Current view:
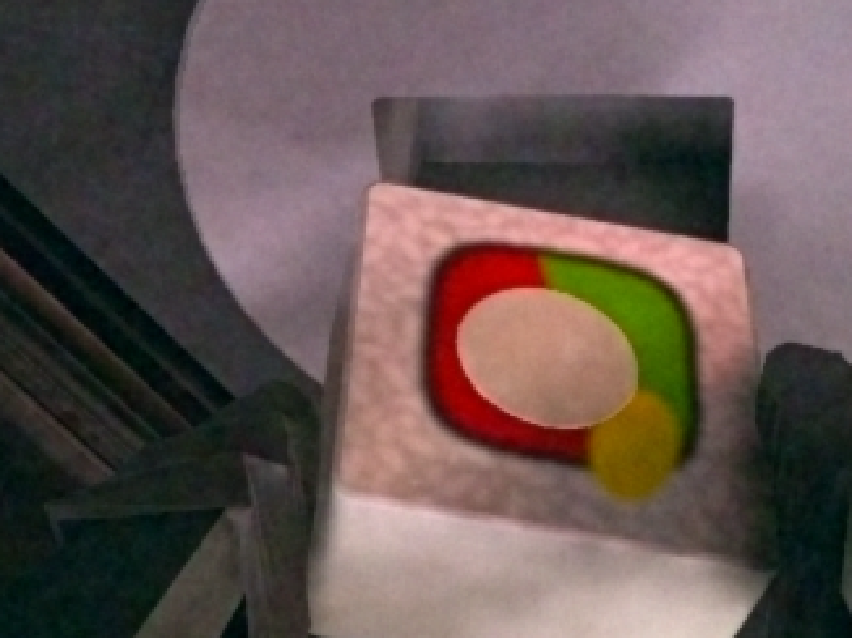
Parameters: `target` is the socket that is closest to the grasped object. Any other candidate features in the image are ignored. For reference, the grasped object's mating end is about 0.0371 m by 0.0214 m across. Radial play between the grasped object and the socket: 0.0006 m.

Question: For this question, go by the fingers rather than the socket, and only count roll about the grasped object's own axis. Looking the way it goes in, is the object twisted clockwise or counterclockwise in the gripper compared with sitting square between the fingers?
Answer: It's twisted clockwise in the gripper.
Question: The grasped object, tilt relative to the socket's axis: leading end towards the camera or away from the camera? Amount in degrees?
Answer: towards, 8 degrees
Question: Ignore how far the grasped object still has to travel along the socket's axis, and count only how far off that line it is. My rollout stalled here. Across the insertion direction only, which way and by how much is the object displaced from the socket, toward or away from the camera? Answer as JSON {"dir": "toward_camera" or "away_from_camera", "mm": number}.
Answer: {"dir": "toward_camera", "mm": 2}
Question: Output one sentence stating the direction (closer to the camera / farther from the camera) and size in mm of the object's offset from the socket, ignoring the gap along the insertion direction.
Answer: The object is 2 mm closer to the camera.
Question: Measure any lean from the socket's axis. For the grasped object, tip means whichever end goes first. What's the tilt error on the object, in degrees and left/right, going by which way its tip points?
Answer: 6° left
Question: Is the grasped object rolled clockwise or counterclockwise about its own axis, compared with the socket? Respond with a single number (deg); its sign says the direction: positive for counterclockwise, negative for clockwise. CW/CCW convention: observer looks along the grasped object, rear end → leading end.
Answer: -17
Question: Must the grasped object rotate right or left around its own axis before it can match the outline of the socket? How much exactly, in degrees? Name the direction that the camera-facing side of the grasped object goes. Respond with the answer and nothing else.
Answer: left, 17 degrees
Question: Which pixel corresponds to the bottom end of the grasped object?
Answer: [530, 283]
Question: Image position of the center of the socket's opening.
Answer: [551, 185]
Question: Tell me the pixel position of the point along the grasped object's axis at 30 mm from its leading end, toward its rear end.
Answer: [524, 533]
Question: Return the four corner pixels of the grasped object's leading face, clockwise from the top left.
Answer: [365, 173], [746, 242], [678, 381], [333, 320]
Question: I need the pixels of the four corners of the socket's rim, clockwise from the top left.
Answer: [370, 95], [734, 94], [726, 272], [391, 265]
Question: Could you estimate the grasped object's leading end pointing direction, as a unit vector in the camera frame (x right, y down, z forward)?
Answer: [0.09, -0.75, 0.65]
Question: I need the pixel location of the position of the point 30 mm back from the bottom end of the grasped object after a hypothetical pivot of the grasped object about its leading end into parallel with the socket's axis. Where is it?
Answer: [490, 495]
